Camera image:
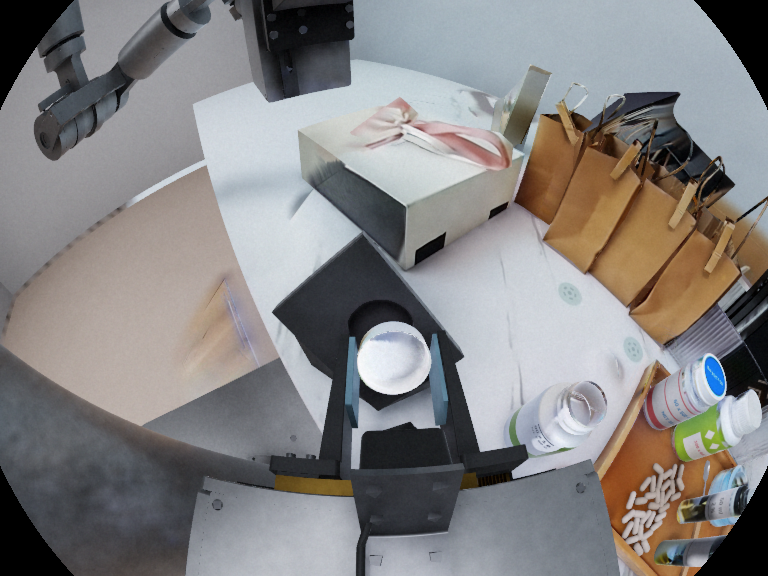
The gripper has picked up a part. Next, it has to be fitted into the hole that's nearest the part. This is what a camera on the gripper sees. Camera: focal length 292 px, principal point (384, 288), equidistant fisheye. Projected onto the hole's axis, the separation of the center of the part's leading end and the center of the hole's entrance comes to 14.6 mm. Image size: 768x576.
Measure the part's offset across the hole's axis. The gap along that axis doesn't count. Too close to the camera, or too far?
Too far.
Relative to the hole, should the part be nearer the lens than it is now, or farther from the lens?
Nearer
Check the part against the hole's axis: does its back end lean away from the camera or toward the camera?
Toward
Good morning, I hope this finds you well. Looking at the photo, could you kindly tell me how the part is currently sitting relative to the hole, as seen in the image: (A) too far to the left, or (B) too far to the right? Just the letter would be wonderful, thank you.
B
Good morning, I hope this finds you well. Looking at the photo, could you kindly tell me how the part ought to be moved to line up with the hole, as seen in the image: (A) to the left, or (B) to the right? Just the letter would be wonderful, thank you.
A
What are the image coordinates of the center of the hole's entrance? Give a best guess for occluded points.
(380, 330)
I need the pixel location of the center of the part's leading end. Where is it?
(392, 352)
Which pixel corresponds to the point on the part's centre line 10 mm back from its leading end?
(393, 361)
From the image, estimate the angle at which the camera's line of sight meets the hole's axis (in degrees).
28.9°
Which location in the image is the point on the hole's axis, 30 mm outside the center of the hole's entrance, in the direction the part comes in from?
(381, 359)
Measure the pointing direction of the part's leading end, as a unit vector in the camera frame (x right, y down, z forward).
[-0.01, -0.27, 0.96]
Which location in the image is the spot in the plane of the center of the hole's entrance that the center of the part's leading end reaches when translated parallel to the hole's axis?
(391, 339)
